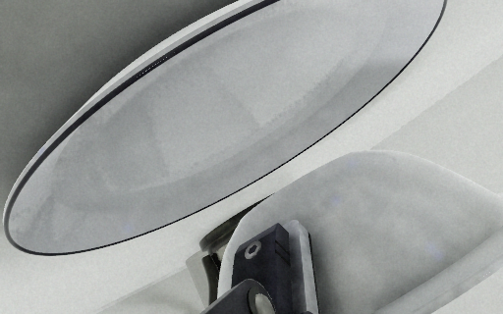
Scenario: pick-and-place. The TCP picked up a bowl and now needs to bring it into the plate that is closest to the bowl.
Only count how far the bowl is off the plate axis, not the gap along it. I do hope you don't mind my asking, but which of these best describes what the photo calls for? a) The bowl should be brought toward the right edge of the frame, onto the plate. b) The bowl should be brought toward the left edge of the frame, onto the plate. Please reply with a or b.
b
